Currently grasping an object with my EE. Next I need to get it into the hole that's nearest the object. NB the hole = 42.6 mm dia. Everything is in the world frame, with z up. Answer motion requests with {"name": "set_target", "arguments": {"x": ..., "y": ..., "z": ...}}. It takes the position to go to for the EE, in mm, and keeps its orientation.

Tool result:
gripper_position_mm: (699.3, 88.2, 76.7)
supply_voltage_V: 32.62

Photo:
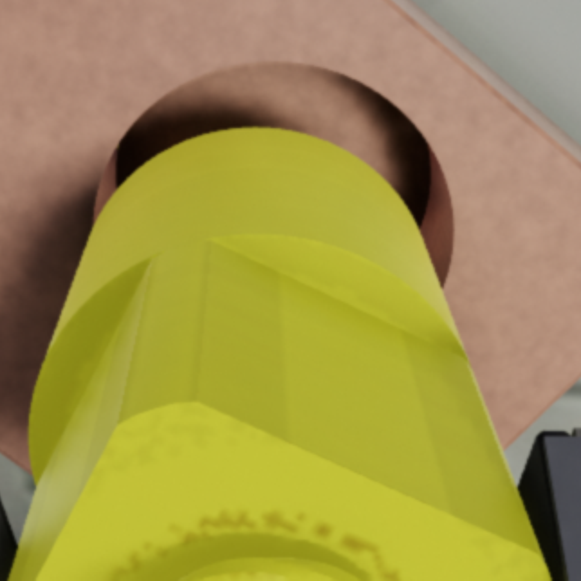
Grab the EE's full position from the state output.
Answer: (699.3, 88.2, 76.7)
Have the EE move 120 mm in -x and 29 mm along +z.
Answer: {"name": "set_target", "arguments": {"x": 579.3, "y": 88.2, "z": 105.7}}
